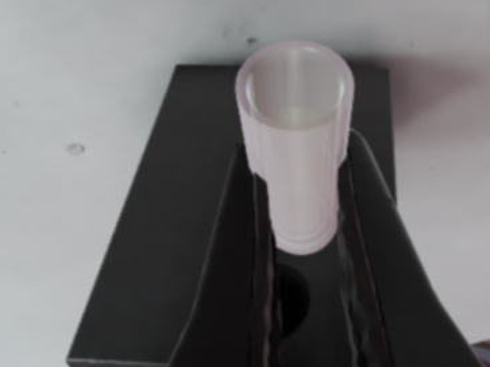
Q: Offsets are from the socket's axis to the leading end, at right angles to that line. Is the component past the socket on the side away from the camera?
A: Yes

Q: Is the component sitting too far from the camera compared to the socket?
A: Yes

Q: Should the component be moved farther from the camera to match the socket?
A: No

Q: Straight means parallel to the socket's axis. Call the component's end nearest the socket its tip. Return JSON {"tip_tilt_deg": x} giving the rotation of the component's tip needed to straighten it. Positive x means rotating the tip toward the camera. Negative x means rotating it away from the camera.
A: {"tip_tilt_deg": 12}

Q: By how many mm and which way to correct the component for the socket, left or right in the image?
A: 7.9 mm left

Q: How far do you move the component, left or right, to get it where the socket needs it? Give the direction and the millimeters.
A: 7.9 mm left

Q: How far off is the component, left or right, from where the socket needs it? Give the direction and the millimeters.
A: 7.9 mm right
